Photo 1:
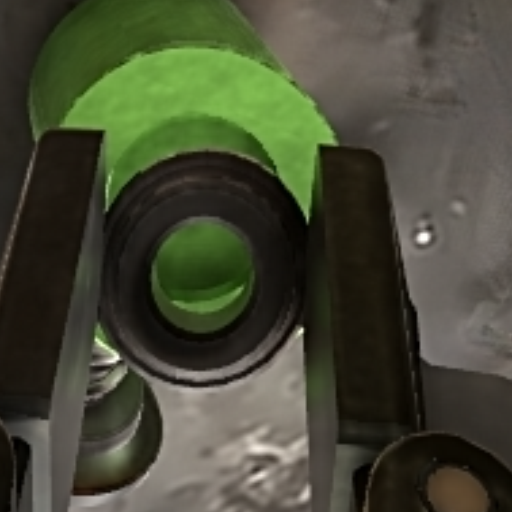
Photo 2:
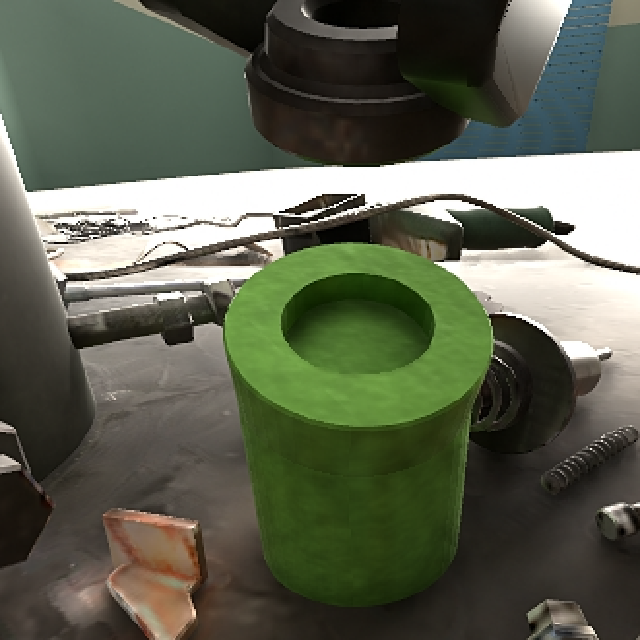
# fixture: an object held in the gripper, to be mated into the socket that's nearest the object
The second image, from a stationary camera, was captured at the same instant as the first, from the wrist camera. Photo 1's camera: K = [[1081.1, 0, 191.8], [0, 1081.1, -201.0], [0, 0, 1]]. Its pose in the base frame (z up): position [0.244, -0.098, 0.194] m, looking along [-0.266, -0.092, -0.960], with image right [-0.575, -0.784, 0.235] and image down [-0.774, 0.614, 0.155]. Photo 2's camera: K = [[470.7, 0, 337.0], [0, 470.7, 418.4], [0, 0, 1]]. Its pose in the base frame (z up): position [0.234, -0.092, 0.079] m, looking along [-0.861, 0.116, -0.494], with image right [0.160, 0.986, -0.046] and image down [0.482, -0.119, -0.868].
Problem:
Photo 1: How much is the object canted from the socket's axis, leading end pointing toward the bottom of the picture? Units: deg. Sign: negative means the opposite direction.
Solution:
+3.2
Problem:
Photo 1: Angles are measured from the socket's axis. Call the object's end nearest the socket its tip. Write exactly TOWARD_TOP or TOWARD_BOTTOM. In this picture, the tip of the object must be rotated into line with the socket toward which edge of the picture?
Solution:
TOWARD_TOP
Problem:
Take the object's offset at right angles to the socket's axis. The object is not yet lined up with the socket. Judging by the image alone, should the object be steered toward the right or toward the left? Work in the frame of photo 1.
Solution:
Toward the left
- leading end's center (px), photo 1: (203, 259)
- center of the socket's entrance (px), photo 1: (193, 206)
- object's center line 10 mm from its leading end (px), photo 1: (202, 277)
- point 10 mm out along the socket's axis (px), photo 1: (191, 221)
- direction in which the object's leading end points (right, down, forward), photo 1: [0.02, 0.23, 0.97]
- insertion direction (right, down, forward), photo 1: [0.02, 0.17, 0.98]
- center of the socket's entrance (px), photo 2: (358, 319)
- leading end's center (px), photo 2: (360, 115)
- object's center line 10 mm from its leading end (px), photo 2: (364, 7)
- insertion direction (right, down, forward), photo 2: [-0.02, 0.60, 0.80]
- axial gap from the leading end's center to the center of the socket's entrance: 30.8 mm
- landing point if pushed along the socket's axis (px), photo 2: (349, 316)
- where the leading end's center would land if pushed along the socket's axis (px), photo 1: (205, 206)
